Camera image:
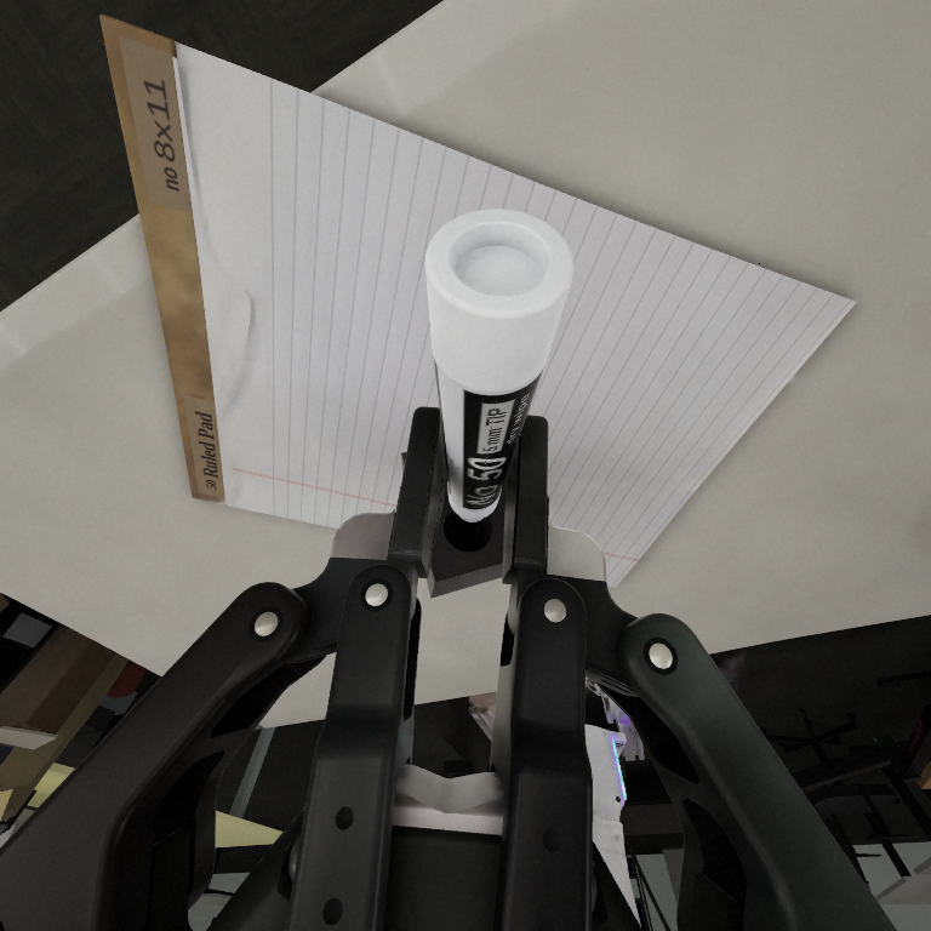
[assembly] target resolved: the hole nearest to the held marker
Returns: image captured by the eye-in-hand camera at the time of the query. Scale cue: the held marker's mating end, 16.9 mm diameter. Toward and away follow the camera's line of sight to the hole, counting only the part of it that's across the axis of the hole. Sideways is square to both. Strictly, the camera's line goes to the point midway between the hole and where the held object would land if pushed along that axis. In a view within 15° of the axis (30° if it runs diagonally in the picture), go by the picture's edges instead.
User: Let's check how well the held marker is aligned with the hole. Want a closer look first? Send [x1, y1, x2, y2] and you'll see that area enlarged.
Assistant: [380, 420, 550, 590]
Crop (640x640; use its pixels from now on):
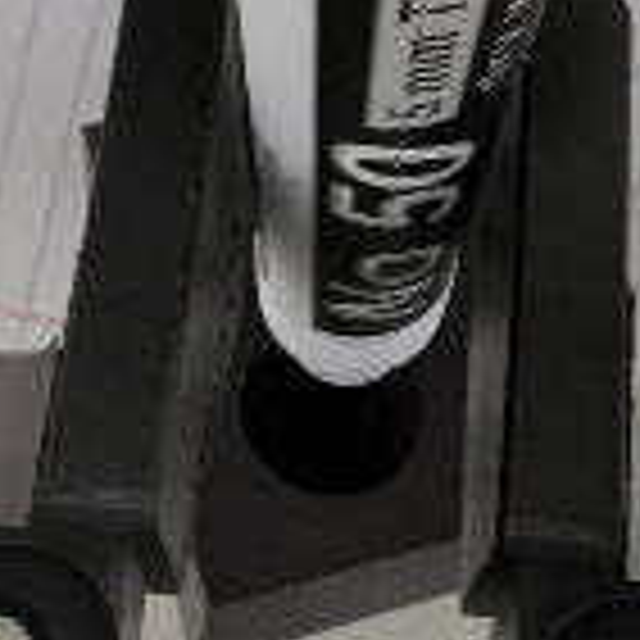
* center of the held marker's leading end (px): (348, 325)
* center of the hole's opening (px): (332, 403)
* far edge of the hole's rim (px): (363, 322)
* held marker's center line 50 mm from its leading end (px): (371, 109)
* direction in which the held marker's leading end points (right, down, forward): [-0.02, 0.38, 0.92]
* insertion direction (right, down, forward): [-0.12, 0.45, 0.89]
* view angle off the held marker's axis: 17°
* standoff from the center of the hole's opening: 10 mm
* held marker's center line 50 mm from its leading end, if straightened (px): (444, 64)
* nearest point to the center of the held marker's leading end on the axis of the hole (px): (345, 372)
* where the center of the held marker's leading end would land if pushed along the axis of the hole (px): (335, 359)

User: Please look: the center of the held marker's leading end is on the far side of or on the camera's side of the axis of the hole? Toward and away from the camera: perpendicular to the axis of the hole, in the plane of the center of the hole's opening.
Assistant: far side

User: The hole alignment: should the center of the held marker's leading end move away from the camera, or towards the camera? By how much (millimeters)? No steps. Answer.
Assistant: towards, 5 mm

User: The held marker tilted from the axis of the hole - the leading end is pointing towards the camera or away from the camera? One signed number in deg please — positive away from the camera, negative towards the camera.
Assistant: 6

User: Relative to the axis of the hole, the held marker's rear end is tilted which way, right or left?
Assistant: left

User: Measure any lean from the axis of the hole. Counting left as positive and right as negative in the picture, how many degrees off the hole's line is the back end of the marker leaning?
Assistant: 4°
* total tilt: 7°
